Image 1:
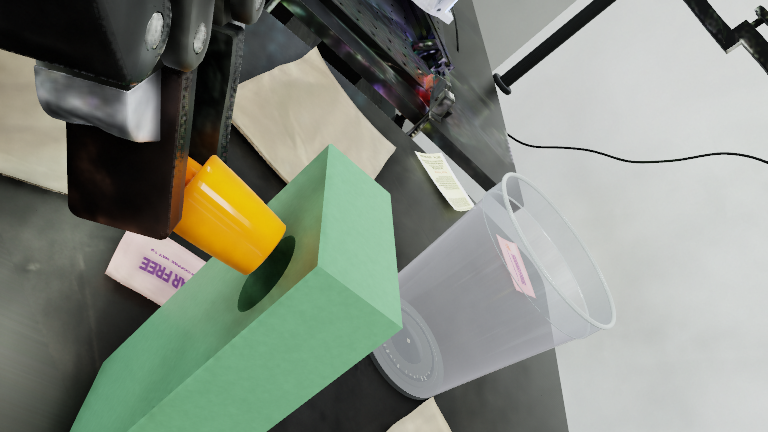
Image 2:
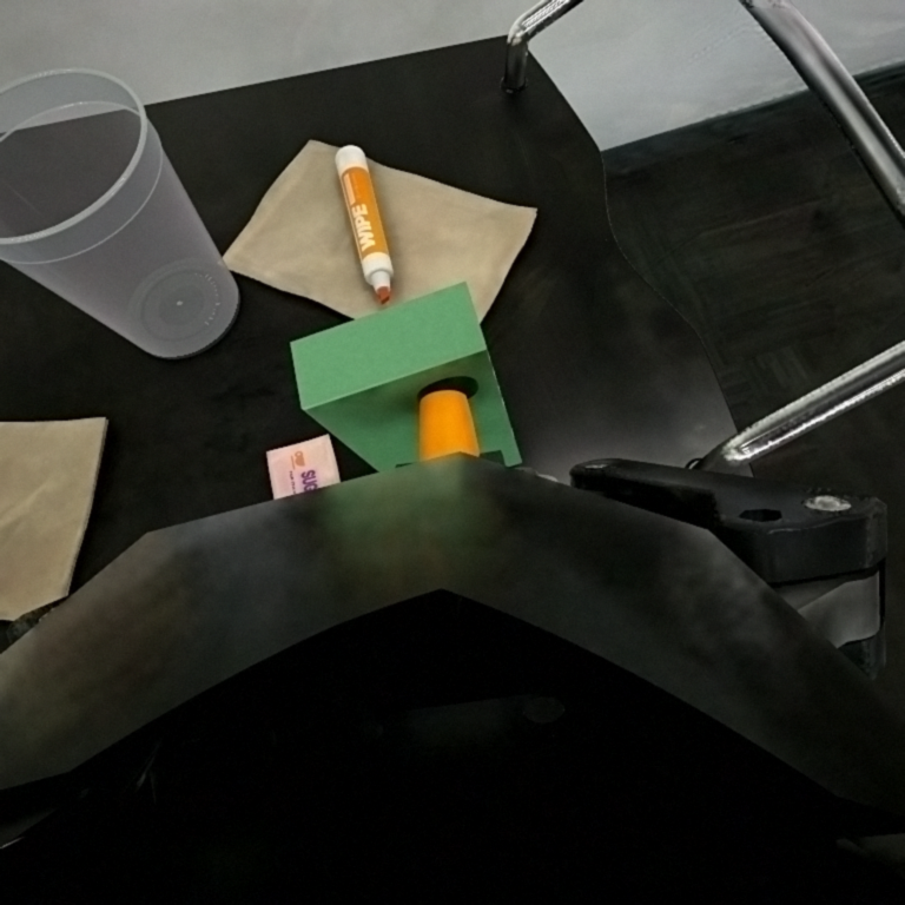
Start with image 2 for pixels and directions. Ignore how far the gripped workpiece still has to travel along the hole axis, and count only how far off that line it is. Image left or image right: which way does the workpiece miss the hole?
Image left

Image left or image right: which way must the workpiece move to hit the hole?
Image right

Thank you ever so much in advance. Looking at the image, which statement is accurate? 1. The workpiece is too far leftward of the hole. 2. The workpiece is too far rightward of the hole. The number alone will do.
1

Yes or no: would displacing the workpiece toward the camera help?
No

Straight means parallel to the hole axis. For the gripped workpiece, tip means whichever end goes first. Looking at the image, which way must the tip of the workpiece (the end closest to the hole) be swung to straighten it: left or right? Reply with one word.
left

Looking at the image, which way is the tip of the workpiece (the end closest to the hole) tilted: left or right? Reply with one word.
right

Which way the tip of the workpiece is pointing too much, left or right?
It points too much to the right.

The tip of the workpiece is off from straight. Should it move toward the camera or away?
away
